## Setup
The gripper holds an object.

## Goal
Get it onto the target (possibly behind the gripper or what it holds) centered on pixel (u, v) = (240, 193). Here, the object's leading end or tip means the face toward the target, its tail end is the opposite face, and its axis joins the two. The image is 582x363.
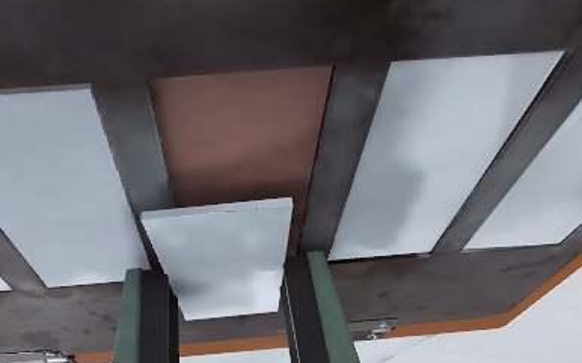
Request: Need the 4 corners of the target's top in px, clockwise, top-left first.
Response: (145, 71), (334, 58), (294, 262), (187, 271)
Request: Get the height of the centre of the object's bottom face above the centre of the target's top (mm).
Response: 5.8 mm
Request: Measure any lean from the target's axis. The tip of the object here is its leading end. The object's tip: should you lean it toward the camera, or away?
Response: away
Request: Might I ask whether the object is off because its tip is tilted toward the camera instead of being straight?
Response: Yes
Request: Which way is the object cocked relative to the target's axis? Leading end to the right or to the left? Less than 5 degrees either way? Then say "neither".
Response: neither
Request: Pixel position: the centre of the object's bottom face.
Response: (225, 270)
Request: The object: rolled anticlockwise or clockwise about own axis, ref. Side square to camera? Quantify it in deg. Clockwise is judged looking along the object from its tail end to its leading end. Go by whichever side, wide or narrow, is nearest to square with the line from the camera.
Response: anticlockwise, 1 degree
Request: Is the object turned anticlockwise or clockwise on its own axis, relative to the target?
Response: anticlockwise
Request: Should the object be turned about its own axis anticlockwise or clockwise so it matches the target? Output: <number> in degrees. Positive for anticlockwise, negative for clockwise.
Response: -2
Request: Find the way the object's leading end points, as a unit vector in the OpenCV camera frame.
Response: [-0.09, -0.85, 0.52]
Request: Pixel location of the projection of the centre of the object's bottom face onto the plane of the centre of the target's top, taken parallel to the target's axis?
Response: (224, 254)
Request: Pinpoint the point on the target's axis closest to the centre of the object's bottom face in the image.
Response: (243, 211)
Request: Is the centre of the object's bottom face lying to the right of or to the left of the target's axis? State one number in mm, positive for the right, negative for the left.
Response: -6.6
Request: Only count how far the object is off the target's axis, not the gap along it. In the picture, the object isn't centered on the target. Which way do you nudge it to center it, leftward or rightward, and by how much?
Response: Rightward, 6.6 mm
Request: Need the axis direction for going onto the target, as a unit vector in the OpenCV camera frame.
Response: [-0.08, -0.80, 0.60]
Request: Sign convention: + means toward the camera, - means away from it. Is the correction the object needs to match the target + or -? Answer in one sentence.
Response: The correction is +.
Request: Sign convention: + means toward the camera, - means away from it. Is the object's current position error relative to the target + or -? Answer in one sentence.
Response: The error is -.
